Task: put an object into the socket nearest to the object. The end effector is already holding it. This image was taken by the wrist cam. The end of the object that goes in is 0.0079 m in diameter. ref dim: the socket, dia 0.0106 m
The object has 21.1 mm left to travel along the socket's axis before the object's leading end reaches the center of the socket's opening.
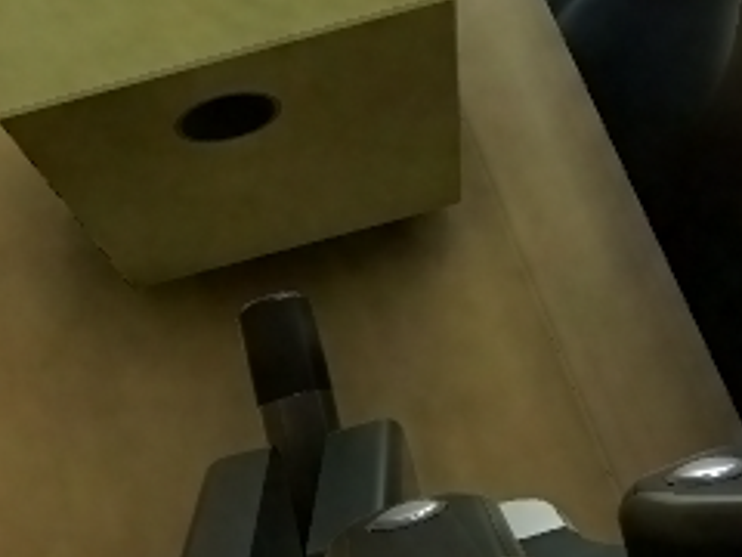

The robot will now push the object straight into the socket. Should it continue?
No. Tilt the object's tail end 6 deg toward the camera, pivoting on its leading end. Then push it straight in.
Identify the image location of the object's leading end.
(272, 300)
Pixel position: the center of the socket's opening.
(228, 118)
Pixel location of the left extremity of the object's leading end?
(234, 309)
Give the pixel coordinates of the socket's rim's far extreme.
(232, 137)
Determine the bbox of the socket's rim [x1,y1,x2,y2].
[180, 94, 275, 140]
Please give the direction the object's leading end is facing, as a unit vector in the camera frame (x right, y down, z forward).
[-0.24, -0.92, 0.32]
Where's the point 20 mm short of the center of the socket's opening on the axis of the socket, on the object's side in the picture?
(268, 289)
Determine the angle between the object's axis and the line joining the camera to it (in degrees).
79 deg
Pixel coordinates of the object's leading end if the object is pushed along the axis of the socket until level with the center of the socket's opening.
(229, 119)
